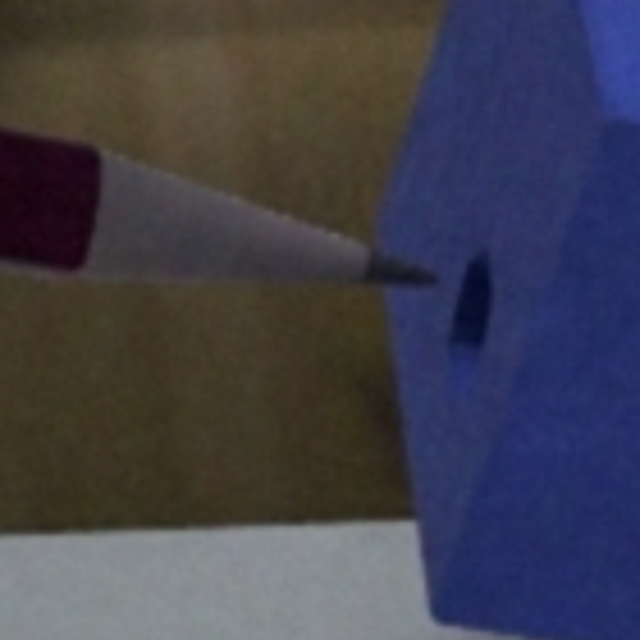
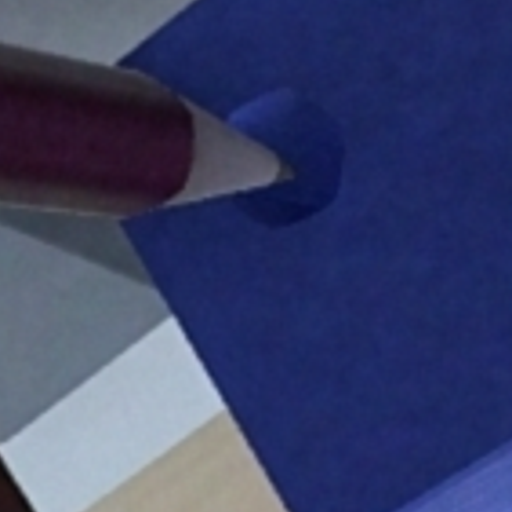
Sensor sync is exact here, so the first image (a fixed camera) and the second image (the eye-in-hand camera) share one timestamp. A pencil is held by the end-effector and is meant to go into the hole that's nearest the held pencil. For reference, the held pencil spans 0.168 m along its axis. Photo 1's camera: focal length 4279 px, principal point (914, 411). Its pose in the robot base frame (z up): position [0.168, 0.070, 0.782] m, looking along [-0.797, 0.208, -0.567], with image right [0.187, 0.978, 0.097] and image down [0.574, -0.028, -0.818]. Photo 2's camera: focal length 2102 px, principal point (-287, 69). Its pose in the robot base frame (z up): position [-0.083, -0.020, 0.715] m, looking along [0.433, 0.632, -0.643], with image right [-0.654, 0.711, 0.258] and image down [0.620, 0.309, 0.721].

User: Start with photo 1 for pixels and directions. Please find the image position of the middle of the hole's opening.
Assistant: (469, 323)

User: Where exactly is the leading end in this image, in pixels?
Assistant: (435, 279)

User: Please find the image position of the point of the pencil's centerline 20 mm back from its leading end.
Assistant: (103, 217)

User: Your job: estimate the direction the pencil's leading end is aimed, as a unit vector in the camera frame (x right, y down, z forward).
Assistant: [0.92, 0.17, 0.36]

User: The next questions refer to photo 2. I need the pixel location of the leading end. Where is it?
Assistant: (291, 171)

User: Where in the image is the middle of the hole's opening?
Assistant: (279, 158)

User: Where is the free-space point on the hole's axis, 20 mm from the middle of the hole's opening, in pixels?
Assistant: (137, 125)

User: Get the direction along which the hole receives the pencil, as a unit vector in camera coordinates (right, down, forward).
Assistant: [0.63, 0.13, 0.77]

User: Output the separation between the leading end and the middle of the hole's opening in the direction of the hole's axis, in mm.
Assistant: 3 mm

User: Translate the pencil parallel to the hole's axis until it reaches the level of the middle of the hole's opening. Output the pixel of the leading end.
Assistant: (307, 175)

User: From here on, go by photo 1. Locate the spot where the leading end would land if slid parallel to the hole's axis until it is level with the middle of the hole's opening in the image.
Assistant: (477, 287)

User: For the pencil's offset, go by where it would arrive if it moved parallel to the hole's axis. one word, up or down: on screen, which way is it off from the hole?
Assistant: up

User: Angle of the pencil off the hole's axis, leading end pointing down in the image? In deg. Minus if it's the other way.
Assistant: +0.3

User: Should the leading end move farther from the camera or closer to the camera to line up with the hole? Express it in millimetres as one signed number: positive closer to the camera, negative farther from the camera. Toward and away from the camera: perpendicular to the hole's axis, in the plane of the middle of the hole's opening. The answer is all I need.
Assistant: 0
